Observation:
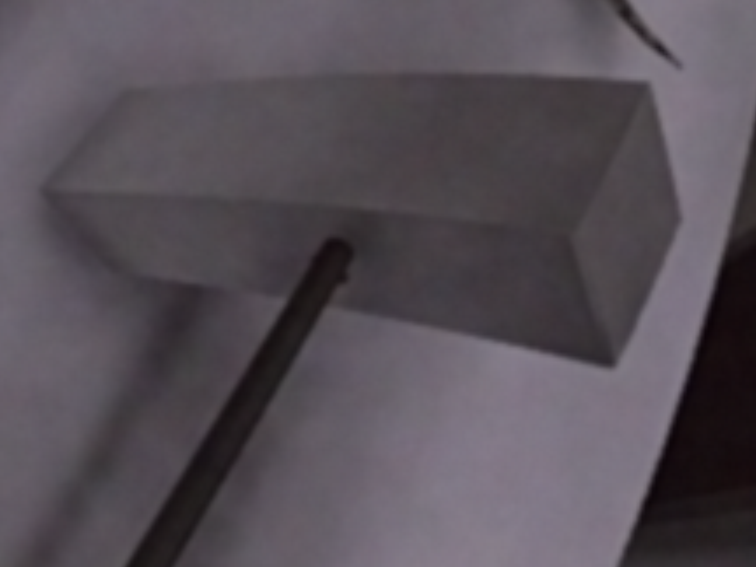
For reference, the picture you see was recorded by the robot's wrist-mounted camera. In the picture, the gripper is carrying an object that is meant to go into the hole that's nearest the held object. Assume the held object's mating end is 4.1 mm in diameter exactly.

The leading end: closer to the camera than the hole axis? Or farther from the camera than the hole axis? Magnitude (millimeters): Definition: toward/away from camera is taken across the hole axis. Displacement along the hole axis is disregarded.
closer, 7.7 mm
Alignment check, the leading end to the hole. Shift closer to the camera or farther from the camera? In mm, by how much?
farther, 7.7 mm
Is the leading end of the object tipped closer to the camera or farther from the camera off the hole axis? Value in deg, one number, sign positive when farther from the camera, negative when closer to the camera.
-0.2
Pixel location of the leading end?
(342, 243)
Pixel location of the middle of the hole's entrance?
(329, 269)
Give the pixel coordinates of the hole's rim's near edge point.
(335, 260)
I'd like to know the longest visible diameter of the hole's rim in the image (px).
44 px
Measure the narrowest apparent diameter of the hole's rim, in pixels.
21 px
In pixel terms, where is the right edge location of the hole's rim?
(347, 281)
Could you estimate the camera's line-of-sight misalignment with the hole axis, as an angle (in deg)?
61.4°
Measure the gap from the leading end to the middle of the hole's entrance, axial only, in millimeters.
0.3 mm
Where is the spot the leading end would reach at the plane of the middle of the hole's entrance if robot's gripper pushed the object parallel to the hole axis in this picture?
(343, 241)
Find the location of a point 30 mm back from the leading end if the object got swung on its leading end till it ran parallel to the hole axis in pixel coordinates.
(201, 449)
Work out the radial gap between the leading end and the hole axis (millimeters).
7.7 mm
